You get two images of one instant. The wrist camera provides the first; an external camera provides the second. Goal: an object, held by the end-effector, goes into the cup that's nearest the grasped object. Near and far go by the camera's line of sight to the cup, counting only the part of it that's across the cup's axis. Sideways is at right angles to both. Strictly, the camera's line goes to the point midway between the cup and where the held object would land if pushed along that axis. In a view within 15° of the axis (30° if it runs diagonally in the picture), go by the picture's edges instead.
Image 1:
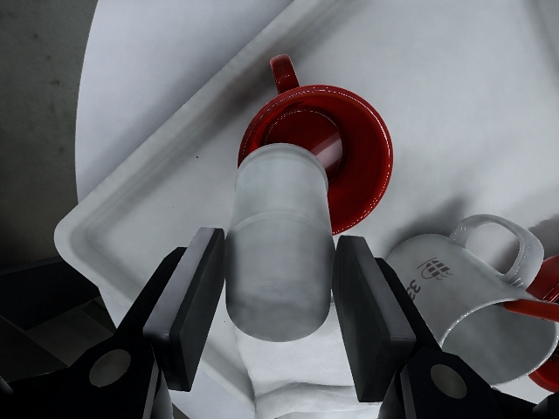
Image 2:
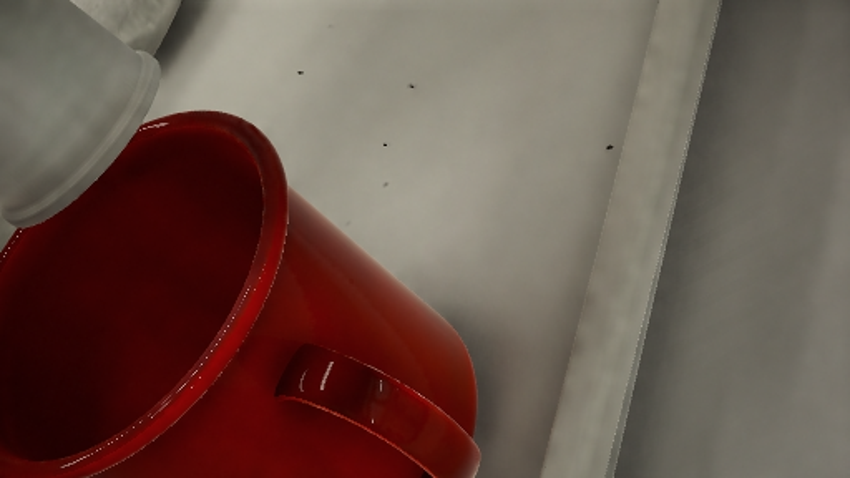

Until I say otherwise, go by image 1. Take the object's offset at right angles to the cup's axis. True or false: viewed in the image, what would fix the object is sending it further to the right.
True
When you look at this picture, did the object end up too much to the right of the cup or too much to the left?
left
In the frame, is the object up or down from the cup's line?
It's down from the line in the frame.
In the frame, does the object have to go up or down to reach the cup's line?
It has to go up in the frame.
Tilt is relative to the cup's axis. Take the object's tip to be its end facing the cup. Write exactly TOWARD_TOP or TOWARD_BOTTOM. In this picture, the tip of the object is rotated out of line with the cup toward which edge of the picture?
TOWARD_TOP
